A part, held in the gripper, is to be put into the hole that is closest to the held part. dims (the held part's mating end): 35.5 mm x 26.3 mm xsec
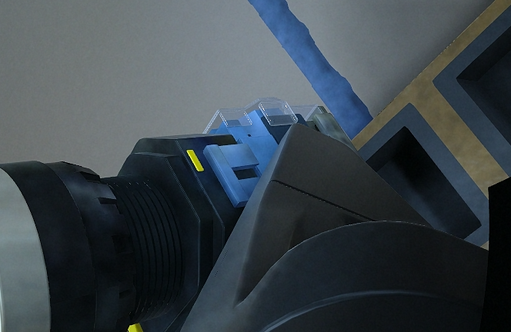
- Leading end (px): (313, 207)
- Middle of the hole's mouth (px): (384, 222)
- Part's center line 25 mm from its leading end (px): (209, 229)
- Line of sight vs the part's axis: 45°
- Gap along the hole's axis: 27 mm
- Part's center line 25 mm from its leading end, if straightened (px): (226, 224)
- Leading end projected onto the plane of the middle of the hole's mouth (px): (379, 195)
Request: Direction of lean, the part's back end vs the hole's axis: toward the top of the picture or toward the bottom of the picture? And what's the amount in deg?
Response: 0°
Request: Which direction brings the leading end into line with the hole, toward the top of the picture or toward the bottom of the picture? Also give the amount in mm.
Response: 6 mm down
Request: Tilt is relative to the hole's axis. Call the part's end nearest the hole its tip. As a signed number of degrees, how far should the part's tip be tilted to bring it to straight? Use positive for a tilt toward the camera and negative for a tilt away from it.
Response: -10°
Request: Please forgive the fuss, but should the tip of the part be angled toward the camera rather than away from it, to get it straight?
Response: No
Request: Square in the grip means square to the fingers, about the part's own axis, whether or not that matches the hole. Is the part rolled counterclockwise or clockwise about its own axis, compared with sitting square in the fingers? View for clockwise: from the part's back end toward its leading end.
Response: Clockwise
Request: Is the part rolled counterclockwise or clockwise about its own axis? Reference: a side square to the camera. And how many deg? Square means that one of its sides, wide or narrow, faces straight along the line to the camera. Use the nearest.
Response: 28° counterclockwise
